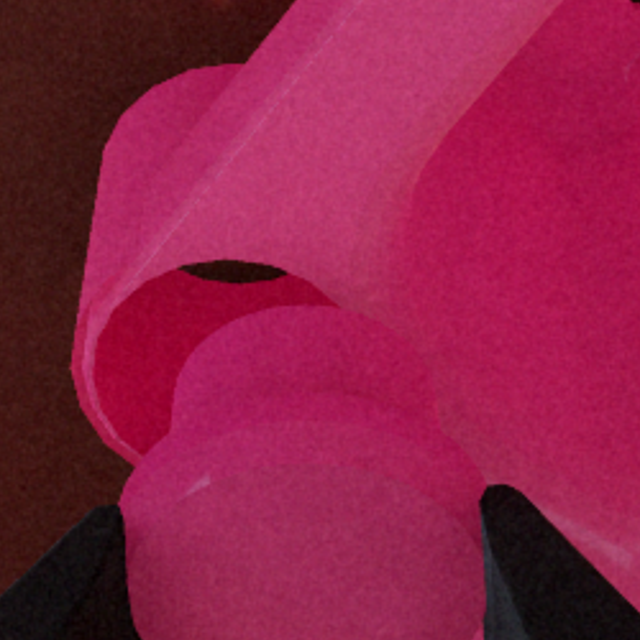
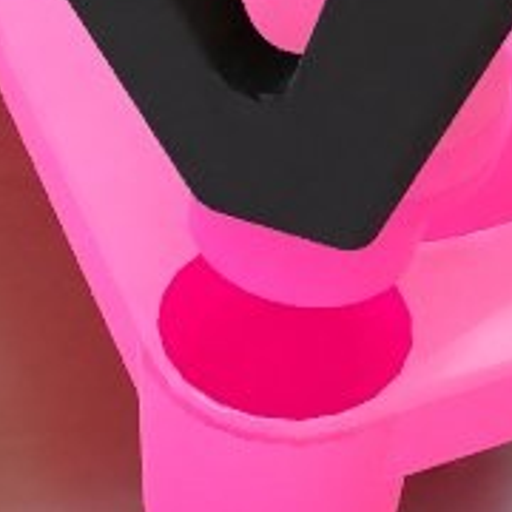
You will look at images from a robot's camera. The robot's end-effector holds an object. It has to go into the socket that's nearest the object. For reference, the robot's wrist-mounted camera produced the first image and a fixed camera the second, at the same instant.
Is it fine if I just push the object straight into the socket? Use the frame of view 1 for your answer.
Not yet. Tilt the object's tail end 6 degrees towards the camera, pivoting on its leading end. Shift the object 6.5 mm left and 2.3 mm away from the camera. Then slide it straight in.
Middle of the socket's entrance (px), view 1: (229, 374)
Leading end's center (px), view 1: (304, 405)
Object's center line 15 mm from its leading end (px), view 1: (306, 543)
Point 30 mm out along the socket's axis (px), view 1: (219, 626)
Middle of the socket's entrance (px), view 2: (283, 320)
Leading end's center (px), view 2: (302, 217)
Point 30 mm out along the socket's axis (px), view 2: (307, 59)
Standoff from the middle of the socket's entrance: 7.2 mm
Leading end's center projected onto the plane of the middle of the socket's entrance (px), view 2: (297, 270)
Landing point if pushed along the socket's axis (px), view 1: (303, 353)
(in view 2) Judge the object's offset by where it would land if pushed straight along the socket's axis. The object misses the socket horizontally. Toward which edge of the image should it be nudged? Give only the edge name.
left
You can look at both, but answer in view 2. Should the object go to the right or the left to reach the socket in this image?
The left
